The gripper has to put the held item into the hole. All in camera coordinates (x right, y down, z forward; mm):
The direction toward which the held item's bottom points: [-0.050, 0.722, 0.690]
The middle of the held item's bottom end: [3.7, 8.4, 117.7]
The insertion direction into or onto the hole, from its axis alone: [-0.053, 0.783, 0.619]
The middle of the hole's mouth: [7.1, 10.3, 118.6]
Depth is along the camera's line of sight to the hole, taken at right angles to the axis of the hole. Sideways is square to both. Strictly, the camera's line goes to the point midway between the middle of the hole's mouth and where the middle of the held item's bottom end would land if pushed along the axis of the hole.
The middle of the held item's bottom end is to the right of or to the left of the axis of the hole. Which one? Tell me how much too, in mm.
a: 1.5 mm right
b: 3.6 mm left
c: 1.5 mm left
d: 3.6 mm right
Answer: b
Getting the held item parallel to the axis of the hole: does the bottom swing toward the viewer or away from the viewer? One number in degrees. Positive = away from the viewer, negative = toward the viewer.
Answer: -5
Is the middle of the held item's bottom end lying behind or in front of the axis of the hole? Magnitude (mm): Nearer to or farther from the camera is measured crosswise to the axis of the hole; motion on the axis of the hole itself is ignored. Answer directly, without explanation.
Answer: Behind, 0.1 mm
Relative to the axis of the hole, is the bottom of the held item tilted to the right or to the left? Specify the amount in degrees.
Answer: 0°
